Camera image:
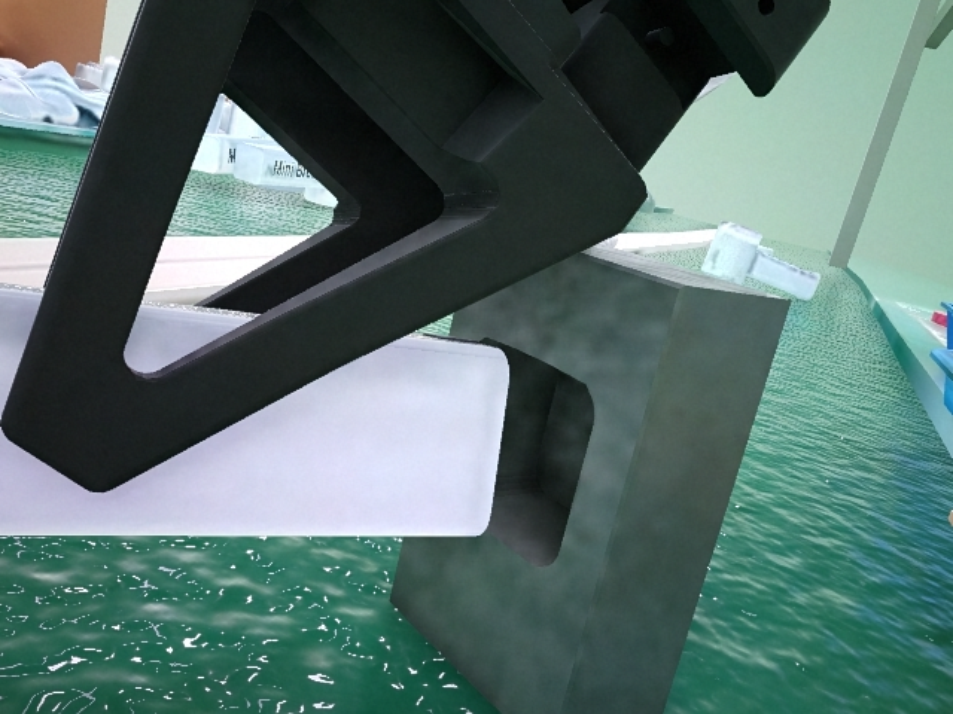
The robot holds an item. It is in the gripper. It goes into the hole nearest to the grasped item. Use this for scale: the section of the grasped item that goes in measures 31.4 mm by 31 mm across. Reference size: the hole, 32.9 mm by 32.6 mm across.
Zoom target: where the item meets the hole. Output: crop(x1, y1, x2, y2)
crop(190, 200, 630, 640)
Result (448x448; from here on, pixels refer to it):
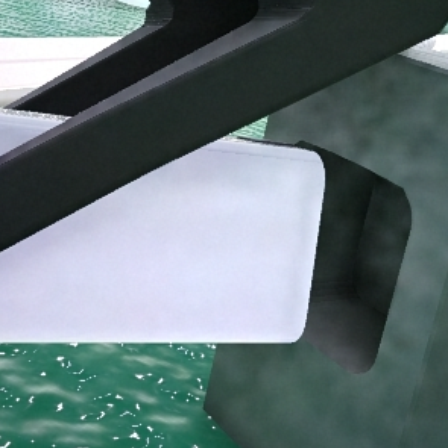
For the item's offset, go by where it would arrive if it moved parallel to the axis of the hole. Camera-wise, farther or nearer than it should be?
Farther
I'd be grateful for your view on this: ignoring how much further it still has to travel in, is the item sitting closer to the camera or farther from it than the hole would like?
farther
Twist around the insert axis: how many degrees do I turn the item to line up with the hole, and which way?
11°, clockwise
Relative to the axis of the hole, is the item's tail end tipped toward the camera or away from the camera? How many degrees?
away, 12 degrees
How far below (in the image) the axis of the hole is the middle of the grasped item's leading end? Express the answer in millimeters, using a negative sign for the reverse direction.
-3.5
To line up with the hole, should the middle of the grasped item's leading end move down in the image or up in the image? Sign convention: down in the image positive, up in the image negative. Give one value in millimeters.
+3.5
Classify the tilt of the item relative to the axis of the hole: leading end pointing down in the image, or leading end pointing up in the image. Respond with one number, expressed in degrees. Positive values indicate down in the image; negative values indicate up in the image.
+5
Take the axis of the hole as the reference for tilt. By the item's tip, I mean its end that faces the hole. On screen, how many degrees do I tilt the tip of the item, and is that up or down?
5°, up
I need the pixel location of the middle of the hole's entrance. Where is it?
(326, 251)
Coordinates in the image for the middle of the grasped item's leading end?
(272, 233)
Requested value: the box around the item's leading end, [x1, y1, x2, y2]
[224, 135, 330, 350]
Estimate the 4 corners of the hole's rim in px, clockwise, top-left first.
(288, 131), (420, 193), (368, 387), (250, 298)
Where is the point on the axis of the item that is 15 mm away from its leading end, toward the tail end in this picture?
(188, 227)
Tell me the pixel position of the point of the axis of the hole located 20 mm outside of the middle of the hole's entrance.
(229, 256)
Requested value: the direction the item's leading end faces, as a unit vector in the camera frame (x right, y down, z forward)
[0.88, 0.10, 0.46]
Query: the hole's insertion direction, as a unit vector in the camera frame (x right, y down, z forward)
[0.77, 0.03, 0.64]
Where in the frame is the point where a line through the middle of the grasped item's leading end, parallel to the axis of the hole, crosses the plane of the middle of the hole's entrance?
(303, 232)
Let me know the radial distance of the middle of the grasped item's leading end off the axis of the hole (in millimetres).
6.7 mm
